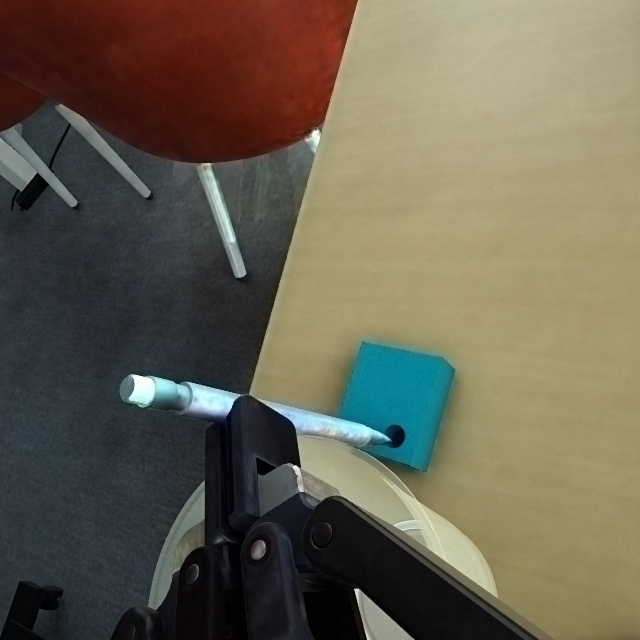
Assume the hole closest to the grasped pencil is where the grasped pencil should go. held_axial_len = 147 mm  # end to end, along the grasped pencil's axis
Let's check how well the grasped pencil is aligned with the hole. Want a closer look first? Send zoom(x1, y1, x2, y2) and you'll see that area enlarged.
zoom(340, 370, 440, 470)
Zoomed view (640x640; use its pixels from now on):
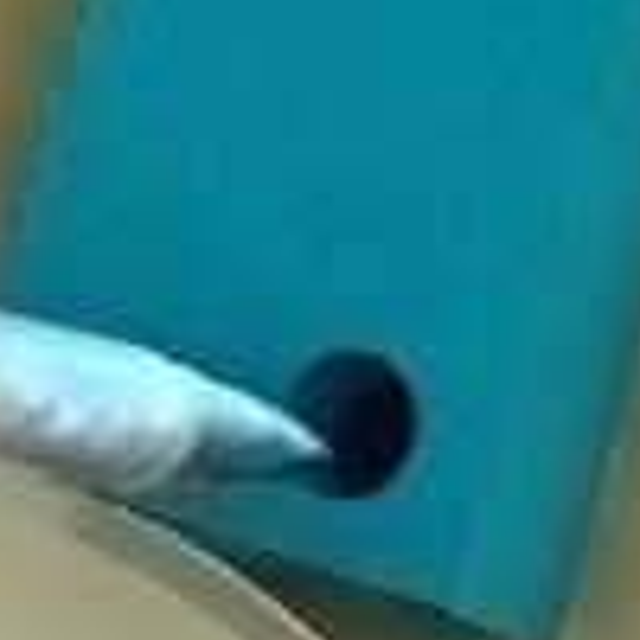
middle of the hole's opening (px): (345, 424)
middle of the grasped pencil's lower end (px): (330, 460)
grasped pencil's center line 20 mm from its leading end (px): (204, 431)
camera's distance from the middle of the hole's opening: 25.4 cm
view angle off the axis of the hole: 24°
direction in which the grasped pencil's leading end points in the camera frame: [0.52, 0.28, 0.81]
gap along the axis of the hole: 1 mm
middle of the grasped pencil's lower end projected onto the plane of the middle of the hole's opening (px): (338, 463)
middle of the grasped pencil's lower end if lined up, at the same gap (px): (337, 420)
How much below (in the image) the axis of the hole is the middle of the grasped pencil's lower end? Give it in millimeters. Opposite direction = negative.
+3
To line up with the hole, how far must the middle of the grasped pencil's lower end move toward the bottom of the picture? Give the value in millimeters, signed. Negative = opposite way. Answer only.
-3
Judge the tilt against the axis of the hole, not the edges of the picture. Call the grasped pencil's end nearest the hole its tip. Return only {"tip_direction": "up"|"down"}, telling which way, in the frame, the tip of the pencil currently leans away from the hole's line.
{"tip_direction": "up"}
